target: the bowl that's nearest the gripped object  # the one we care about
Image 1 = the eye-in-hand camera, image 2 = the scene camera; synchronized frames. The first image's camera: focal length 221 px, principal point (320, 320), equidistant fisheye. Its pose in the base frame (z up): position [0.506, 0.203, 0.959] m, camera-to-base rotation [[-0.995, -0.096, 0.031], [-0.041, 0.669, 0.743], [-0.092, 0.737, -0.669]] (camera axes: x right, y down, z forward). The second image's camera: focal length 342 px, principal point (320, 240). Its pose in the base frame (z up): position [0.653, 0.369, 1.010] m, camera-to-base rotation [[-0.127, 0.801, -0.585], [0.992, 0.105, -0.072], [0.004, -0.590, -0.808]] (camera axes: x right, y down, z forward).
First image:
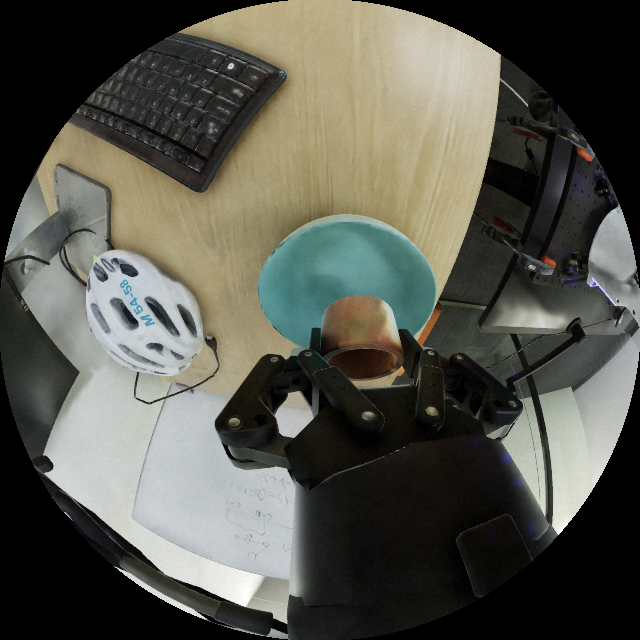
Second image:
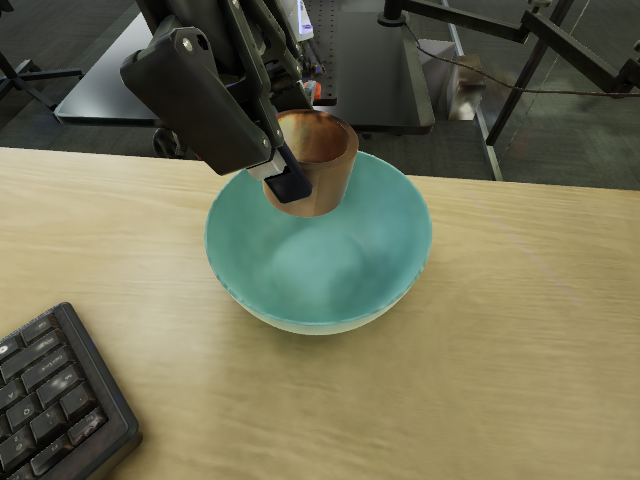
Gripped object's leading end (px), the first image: (358, 317)
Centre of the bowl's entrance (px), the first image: (347, 308)
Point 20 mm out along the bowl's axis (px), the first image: (347, 324)
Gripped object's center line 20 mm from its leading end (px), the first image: (359, 338)
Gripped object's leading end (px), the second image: (304, 188)
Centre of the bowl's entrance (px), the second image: (319, 218)
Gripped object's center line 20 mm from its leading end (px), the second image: (306, 167)
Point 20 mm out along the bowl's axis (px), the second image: (319, 199)
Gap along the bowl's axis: 22 mm
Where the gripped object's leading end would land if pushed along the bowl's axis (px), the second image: (305, 209)
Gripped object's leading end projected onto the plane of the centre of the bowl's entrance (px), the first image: (357, 299)

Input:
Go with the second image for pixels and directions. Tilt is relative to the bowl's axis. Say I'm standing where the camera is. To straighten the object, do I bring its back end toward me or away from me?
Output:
Toward

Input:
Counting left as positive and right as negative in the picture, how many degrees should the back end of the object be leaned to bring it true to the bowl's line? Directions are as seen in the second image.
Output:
6°

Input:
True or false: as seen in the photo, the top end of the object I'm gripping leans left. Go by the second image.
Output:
False

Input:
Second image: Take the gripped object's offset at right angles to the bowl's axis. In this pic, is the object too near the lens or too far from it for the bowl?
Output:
Too far

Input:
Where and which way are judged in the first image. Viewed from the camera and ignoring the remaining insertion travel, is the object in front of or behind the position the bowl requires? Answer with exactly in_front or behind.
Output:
in_front

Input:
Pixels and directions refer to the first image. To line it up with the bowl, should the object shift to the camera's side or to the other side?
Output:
the other side

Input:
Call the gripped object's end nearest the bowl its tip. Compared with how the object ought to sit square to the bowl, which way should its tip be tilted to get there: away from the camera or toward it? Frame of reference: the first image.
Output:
Away from the camera

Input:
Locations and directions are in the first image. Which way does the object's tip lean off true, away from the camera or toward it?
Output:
Toward

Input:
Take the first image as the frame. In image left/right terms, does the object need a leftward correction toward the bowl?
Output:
Yes

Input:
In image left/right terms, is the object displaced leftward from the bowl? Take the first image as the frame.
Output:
No
